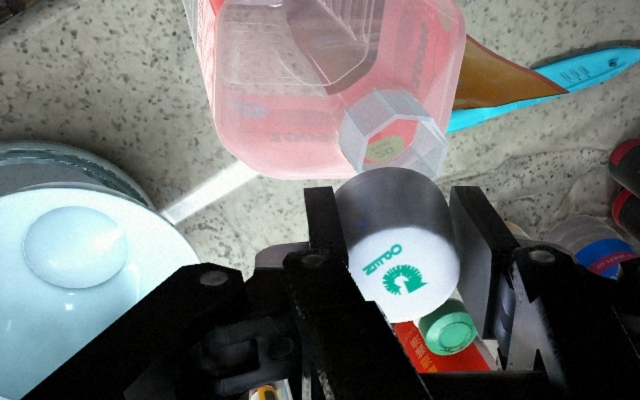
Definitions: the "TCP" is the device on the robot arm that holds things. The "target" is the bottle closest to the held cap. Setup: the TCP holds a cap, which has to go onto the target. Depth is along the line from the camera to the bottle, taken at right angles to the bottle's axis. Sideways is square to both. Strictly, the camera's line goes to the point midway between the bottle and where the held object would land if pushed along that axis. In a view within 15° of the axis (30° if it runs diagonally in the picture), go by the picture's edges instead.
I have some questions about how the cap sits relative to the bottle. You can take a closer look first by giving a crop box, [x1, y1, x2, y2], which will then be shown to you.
[230, 50, 490, 310]
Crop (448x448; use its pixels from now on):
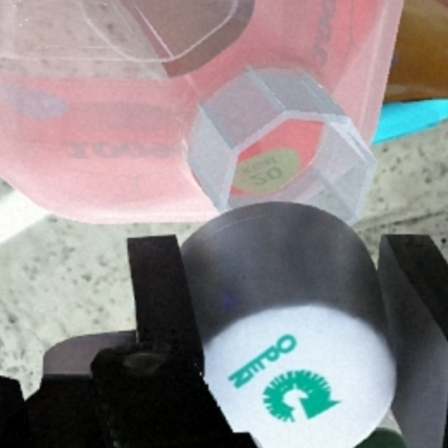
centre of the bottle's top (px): [297, 186]
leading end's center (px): [268, 294]
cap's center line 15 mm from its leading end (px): [282, 353]
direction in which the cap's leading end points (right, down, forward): [-0.05, -0.53, 0.85]
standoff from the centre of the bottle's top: 16.4 mm
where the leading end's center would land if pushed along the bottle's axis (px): [236, 243]
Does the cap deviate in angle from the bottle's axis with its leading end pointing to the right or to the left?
right
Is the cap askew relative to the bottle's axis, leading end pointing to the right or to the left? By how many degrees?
right, 10°
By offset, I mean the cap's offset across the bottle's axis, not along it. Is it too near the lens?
No
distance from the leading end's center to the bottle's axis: 13.6 mm
